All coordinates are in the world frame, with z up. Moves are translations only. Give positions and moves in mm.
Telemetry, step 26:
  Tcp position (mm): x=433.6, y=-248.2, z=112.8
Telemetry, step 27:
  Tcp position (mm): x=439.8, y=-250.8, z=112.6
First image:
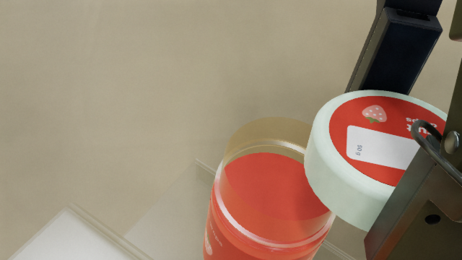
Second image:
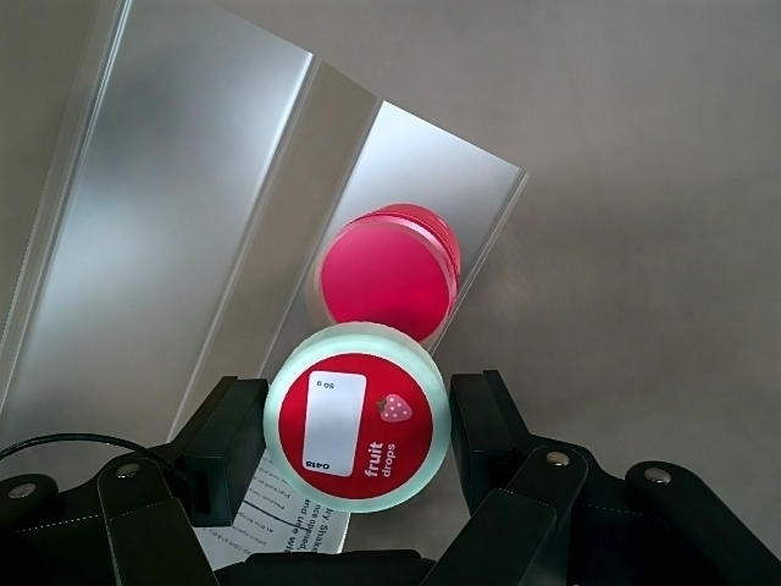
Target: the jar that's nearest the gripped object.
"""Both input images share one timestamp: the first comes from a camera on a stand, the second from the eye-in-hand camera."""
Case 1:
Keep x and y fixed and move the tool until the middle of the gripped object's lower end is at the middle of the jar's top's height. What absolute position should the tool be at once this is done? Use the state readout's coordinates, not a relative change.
x=439.8, y=-250.8, z=103.1

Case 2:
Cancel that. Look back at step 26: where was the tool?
x=433.6, y=-248.2, z=112.8

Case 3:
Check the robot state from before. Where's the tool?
x=439.8, y=-250.8, z=112.6

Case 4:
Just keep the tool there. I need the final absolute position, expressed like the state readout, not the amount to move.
x=439.8, y=-250.8, z=112.6
